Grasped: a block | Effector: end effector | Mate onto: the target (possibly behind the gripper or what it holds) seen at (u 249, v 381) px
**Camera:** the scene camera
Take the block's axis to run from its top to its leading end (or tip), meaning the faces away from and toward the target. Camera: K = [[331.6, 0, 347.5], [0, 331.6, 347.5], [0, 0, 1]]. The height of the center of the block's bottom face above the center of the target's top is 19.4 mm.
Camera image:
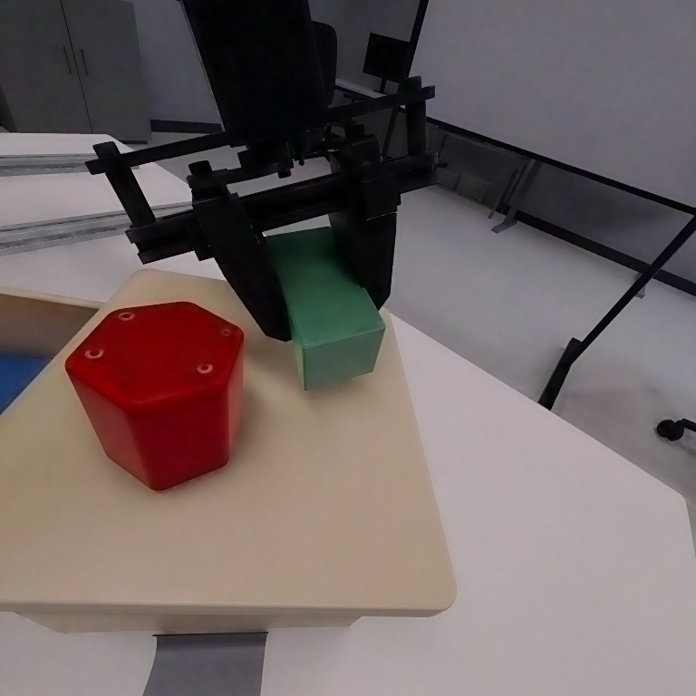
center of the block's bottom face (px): (317, 327)
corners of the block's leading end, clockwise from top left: (269, 289), (327, 277), (374, 372), (304, 393)
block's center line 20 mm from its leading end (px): (317, 295)
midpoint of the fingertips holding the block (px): (322, 310)
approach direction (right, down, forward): [-0.22, 0.74, 0.64]
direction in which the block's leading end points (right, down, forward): [-0.07, 0.59, 0.81]
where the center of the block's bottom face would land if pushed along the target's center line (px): (311, 358)
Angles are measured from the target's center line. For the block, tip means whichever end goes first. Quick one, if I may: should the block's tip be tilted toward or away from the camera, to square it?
Toward
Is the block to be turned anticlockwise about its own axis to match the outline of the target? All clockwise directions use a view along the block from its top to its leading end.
no
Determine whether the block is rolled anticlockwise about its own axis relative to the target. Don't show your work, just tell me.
yes
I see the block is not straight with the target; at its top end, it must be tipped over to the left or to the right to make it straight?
It must be tipped to the right.
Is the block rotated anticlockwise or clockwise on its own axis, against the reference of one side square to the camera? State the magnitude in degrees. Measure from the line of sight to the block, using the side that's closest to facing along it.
17° anticlockwise
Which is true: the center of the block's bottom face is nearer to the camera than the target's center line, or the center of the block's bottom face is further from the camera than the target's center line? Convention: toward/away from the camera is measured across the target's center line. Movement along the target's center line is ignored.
further
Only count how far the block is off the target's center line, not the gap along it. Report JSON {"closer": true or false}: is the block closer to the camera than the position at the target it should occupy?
{"closer": false}
